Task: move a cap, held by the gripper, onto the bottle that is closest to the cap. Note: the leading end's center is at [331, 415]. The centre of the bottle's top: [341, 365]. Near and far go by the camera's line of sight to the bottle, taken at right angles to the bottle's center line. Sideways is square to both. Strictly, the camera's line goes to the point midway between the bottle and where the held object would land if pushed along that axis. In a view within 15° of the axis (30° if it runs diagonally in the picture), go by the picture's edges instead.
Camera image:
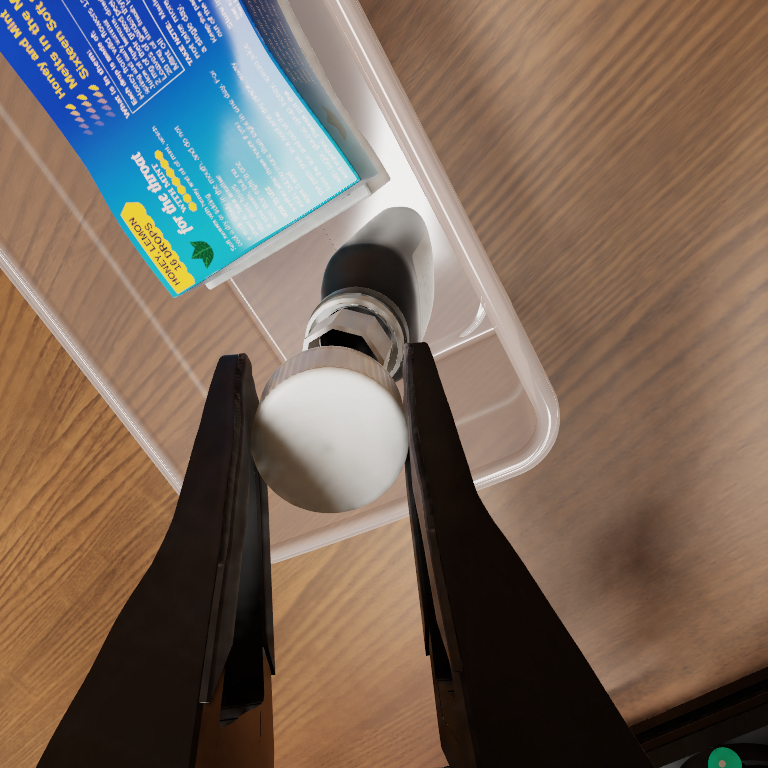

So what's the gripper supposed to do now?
Swing the cap's rear end 8° left and 15° farther from the camera, pivoting on its leading end. Move the cap 4 mm left and 10 mm farther from the camera. Then slide it straight on.

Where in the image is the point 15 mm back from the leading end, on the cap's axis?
[330, 442]

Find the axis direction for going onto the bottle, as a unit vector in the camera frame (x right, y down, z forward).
[0.18, -0.43, 0.88]

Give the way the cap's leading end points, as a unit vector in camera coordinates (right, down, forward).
[-0.07, -0.29, 0.96]

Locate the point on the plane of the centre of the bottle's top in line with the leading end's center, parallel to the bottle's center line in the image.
[370, 344]
